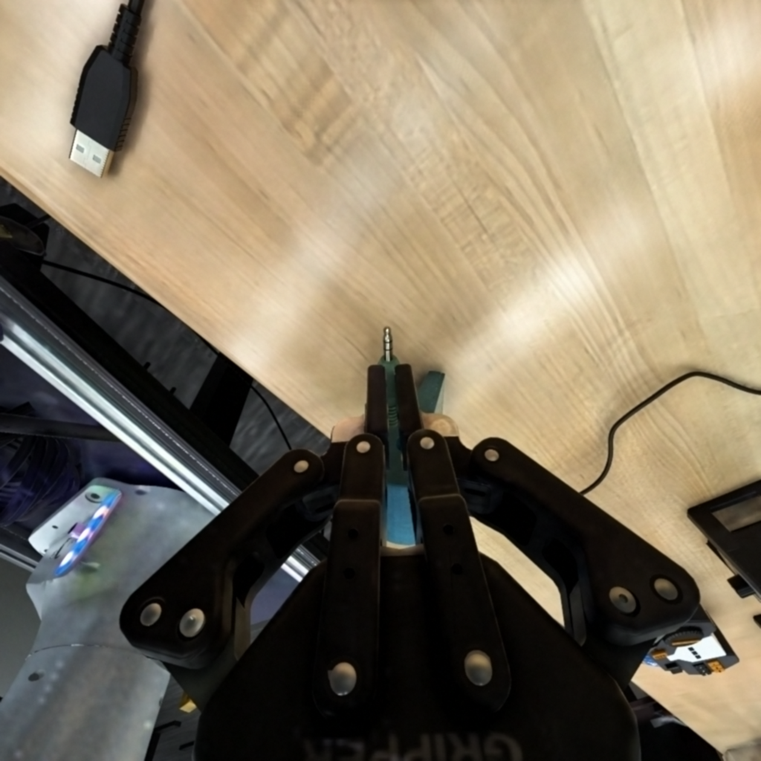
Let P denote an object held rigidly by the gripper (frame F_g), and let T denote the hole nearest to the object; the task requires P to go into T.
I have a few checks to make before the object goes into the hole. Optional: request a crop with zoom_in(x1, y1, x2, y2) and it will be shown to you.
zoom_in(340, 340, 480, 480)
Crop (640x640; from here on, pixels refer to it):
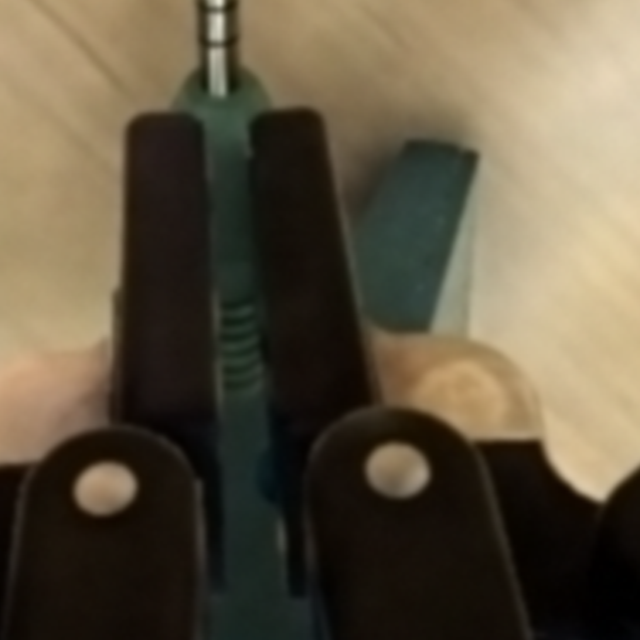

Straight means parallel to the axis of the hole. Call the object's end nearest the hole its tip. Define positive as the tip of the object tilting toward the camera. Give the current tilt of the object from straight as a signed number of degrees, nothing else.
-5.1

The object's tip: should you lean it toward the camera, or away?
toward

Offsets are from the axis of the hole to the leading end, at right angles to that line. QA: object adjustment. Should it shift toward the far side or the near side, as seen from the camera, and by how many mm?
Near side, 4 mm

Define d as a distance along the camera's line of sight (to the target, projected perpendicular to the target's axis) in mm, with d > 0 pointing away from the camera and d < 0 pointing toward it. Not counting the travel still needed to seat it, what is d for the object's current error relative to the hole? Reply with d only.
4
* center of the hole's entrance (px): (303, 474)
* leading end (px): (235, 378)
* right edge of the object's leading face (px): (264, 378)
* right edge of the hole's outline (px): (354, 473)
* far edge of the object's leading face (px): (235, 357)
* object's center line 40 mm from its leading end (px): (219, 49)
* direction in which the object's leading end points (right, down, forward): [0.05, 0.75, 0.66]
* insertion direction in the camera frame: [0.04, 0.81, 0.59]

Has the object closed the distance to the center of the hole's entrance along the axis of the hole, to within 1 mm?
no
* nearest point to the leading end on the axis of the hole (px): (302, 409)
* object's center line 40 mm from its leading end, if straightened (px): (223, 24)
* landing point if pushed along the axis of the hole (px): (237, 442)
